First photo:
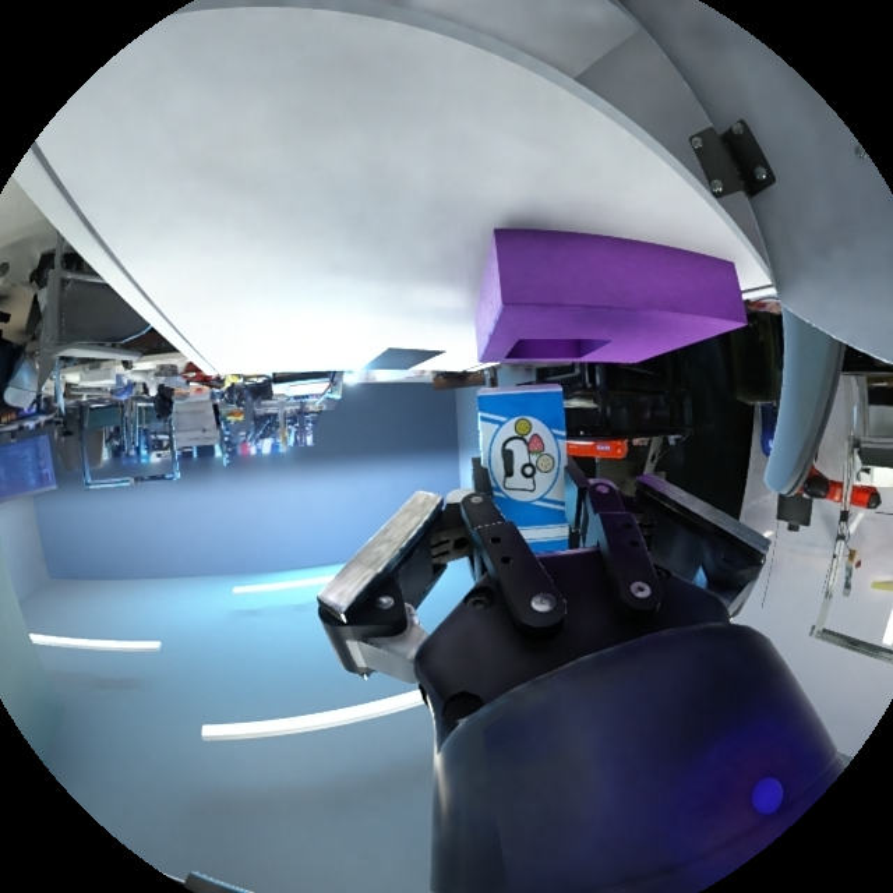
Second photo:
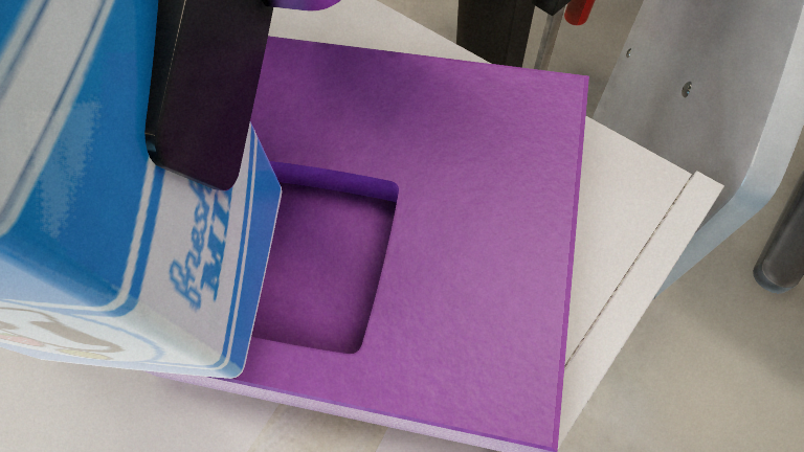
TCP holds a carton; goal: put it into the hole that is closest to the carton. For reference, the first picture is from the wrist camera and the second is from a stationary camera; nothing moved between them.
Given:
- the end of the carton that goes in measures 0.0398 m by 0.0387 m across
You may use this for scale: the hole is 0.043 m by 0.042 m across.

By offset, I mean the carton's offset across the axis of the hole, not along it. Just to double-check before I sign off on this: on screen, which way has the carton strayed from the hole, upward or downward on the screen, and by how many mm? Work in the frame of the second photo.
Downward, 11.3 mm

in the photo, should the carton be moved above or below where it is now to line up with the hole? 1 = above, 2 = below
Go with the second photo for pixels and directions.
1

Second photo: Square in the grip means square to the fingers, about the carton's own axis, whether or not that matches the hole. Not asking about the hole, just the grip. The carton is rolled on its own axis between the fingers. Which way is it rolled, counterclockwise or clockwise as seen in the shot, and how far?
Counterclockwise, 5°

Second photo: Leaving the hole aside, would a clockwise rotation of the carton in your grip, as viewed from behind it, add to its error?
No

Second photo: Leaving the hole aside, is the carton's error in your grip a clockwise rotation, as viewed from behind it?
No

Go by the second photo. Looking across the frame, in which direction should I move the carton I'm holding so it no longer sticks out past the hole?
To the right.

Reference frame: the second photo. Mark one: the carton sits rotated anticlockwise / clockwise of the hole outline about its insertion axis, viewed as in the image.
anticlockwise

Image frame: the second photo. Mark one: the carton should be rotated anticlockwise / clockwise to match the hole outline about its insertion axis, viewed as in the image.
clockwise

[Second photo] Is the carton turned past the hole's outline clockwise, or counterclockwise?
counterclockwise
